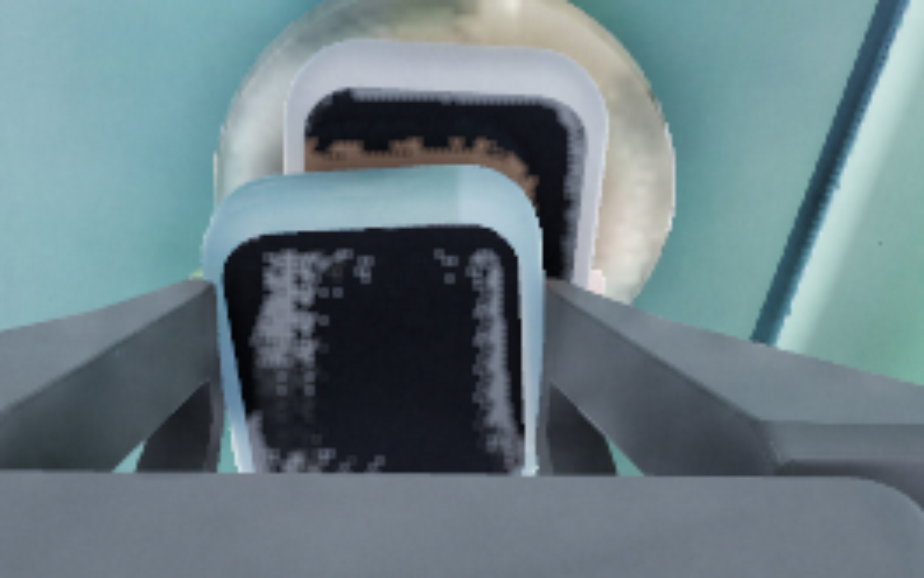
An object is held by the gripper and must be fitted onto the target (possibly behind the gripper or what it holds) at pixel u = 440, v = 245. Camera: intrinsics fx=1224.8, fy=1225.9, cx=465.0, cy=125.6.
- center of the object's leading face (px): [383, 325]
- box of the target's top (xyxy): [293, 82, 596, 388]
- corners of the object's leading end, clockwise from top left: [200, 173], [534, 155], [542, 457], [251, 472]
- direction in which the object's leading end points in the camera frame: [-0.02, -0.46, 0.89]
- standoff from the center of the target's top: 1.7 mm
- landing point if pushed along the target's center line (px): [384, 317]
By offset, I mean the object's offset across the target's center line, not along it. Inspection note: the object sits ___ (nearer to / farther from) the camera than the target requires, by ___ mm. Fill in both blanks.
Farther from, 10.3 mm
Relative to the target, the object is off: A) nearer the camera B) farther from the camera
B
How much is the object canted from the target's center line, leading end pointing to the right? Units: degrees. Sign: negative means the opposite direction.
-0.7
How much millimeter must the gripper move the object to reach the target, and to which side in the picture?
6.2 mm to the right
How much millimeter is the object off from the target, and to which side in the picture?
6.2 mm to the left
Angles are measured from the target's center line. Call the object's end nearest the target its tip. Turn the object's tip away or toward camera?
away
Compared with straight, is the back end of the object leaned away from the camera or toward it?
Away from the camera
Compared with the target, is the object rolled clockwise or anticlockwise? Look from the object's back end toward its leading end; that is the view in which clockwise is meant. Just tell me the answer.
anticlockwise
